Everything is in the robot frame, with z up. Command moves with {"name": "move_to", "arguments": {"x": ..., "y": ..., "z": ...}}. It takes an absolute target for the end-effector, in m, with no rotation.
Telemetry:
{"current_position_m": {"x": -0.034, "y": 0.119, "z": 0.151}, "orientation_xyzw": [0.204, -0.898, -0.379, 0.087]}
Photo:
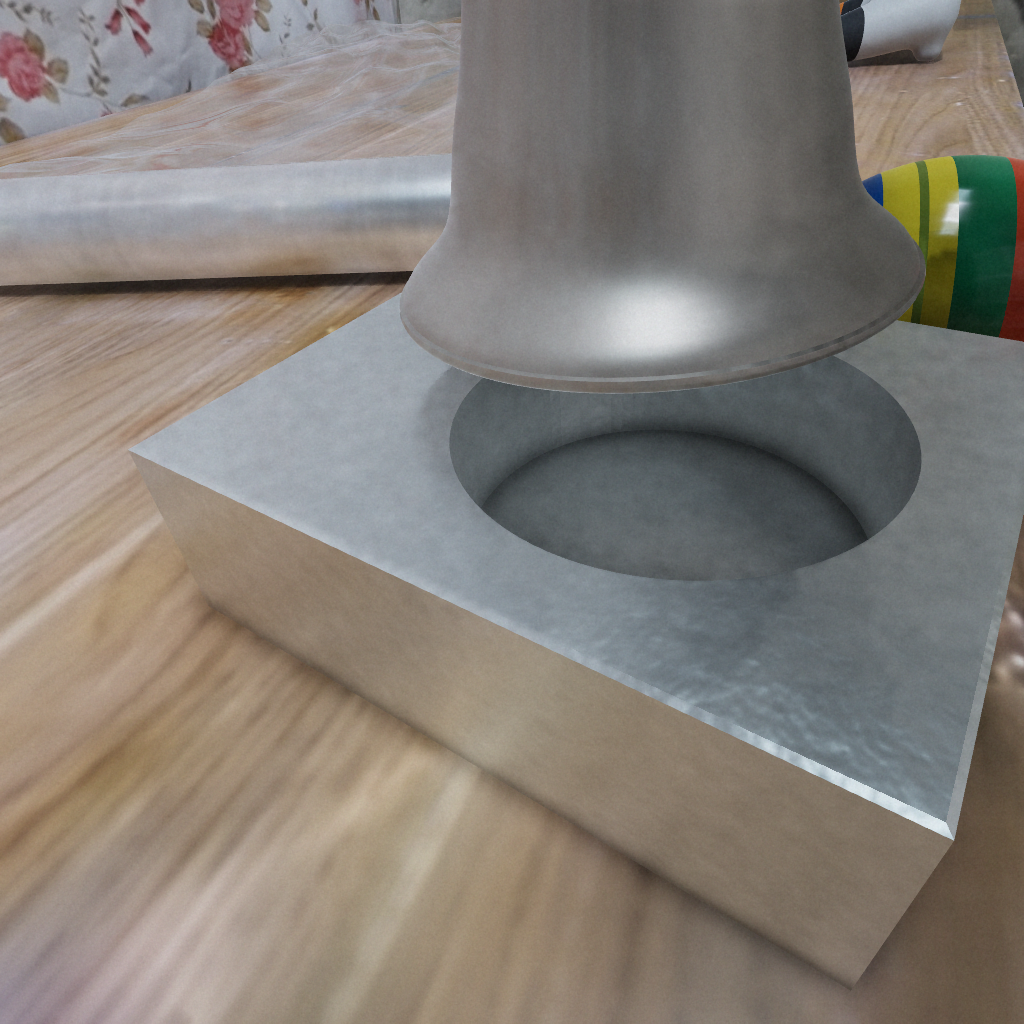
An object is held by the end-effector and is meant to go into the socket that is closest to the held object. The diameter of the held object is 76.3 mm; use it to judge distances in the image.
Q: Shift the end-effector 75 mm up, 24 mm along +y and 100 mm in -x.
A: {"name": "move_to", "arguments": {"x": -0.134, "y": 0.143, "z": 0.226}}
